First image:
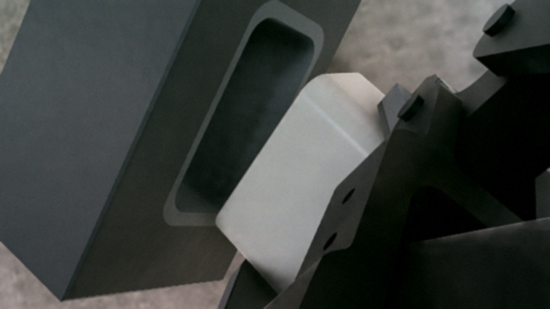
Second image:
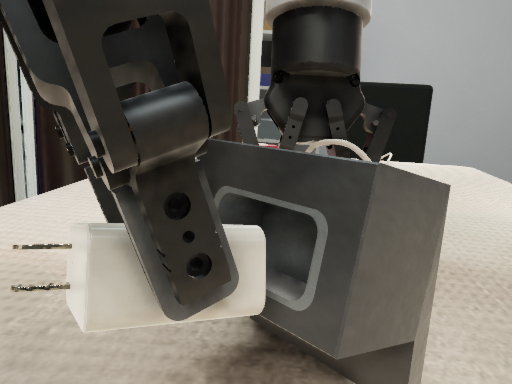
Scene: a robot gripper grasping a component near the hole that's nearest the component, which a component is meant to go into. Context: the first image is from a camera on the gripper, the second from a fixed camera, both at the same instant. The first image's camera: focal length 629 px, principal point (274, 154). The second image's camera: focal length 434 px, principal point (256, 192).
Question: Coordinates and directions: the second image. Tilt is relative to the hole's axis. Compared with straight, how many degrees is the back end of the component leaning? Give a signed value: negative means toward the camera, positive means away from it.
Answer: +15°
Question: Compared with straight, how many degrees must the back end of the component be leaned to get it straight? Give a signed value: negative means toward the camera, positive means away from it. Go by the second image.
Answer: -15°
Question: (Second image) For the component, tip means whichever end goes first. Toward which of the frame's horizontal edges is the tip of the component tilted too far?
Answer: Toward the top edge
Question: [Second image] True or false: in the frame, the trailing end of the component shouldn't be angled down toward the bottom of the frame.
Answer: True
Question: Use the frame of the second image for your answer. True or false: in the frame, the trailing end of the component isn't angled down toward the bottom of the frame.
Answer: False
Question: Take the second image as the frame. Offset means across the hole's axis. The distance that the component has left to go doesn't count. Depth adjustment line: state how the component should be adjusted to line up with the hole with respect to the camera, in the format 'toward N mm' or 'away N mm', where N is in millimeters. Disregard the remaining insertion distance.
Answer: toward 4.5 mm
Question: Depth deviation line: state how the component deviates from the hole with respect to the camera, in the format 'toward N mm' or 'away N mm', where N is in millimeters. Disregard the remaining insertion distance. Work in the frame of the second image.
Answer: away 4.5 mm
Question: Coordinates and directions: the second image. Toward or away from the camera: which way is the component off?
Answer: Away from the camera
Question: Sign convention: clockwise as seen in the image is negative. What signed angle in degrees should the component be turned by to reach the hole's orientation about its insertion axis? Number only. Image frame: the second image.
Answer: -12
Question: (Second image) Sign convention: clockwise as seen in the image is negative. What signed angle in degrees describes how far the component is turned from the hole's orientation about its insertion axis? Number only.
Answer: 12
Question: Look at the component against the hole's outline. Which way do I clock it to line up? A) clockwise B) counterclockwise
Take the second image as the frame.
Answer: A
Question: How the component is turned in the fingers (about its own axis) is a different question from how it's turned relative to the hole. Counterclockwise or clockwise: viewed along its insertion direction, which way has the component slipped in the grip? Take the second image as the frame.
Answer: It has slipped counterclockwise in the grip.
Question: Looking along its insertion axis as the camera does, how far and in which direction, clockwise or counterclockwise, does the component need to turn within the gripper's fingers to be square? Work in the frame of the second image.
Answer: It needs to turn 11° clockwise in the fingers.
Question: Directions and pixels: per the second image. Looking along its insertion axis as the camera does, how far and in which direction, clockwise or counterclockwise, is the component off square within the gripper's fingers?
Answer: It's 11° counterclockwise off square in the fingers.
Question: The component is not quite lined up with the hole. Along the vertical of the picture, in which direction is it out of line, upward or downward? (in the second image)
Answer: Downward
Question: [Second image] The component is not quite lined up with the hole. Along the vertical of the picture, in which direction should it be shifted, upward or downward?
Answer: Upward
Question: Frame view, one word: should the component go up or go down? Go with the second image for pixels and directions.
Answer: up
